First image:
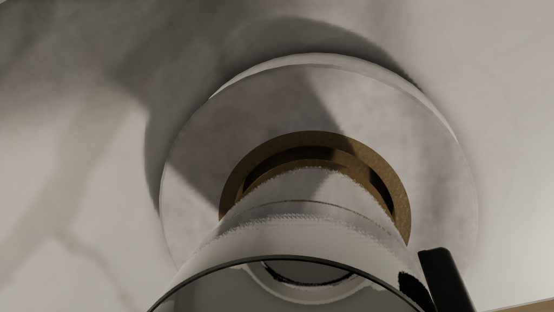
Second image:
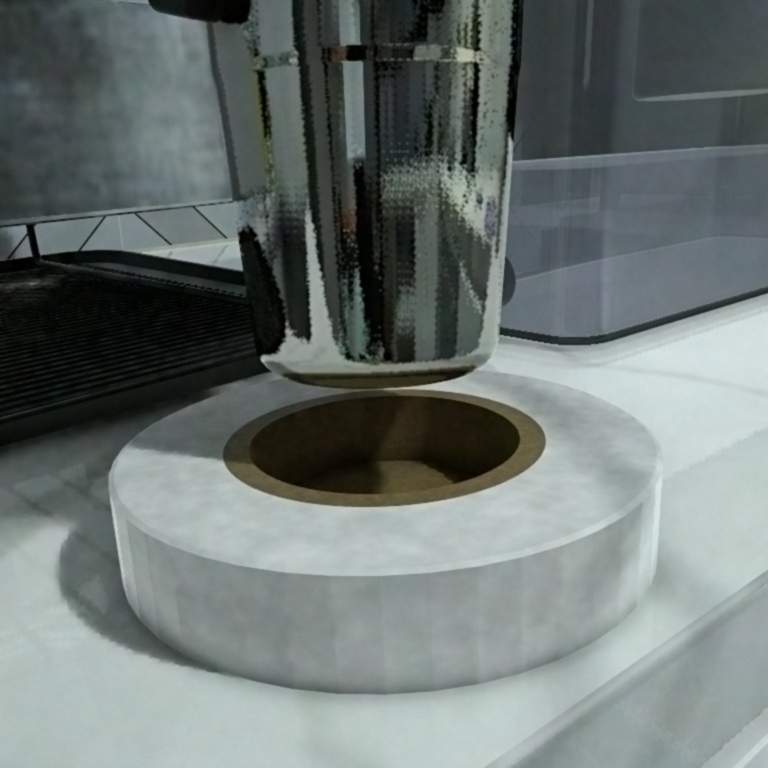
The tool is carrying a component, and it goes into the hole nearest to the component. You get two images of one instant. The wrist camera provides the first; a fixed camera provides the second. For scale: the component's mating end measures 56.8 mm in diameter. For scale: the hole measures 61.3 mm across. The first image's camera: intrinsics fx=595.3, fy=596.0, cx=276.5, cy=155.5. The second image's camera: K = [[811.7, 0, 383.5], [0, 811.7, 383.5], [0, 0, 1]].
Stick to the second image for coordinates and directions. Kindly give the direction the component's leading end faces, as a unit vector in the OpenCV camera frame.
[0.03, 0.98, 0.21]
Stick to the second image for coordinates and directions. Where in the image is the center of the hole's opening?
(384, 437)
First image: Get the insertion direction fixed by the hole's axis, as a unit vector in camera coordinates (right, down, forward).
[0.14, -0.33, 0.93]
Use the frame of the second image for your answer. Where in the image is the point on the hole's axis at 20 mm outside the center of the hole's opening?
(380, 351)
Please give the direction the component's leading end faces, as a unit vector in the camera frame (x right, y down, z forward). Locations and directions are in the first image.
[0.10, -0.27, 0.96]
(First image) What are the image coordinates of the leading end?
(311, 229)
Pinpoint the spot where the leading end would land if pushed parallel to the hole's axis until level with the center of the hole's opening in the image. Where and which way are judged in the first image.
(315, 211)
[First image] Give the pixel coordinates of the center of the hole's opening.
(312, 222)
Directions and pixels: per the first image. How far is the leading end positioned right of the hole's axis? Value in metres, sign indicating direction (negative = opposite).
0.0001
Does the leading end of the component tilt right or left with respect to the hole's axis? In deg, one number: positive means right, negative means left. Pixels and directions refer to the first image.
-2
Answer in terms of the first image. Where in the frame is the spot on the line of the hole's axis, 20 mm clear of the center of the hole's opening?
(307, 248)
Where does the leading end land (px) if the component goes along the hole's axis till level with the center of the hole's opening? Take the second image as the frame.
(381, 430)
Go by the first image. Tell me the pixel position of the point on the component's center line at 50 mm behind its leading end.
(303, 301)
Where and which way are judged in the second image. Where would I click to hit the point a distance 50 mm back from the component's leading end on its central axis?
(371, 138)
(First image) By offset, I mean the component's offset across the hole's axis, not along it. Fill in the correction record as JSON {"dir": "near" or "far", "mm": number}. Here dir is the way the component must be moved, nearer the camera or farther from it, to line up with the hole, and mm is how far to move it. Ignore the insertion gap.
{"dir": "far", "mm": 4.7}
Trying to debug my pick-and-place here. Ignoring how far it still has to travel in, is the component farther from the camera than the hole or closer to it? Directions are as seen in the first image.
Closer
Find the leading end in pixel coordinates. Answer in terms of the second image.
(378, 369)
